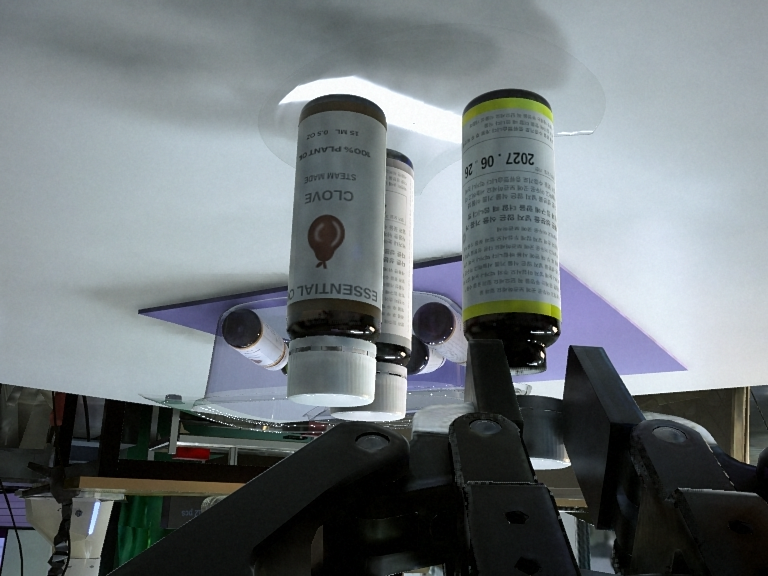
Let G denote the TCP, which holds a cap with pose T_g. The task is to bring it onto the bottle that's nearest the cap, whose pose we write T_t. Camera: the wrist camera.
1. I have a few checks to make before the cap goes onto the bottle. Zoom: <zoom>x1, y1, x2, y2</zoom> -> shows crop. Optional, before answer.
<zoom>440, 310, 600, 470</zoom>
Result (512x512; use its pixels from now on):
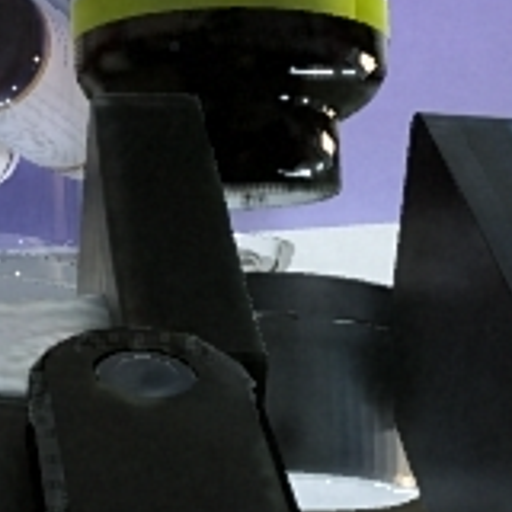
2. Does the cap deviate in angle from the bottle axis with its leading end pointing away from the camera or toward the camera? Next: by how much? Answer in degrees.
Away, 3 deg
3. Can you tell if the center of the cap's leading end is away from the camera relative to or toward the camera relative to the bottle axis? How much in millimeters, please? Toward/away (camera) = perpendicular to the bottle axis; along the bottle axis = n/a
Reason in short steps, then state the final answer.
Leading end at (268, 299), bottle at (232, 191)
Gap along the axis ≈ 8.4 mm
Pushed straight on, it lands at (265, 186)
Its miss has a component of 4.8 px toward the camera
Scale that way ≈ 2.5 px/mm
Offset = 4.8 / 2.5 = 1.9 mm
=> Toward, 1.9 mm
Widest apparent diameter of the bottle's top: 217 px
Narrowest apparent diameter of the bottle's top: 40 px
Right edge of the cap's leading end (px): (420, 303)
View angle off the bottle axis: 79 deg
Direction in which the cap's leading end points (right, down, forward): [0.06, -0.94, 0.33]
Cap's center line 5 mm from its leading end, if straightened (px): (270, 369)
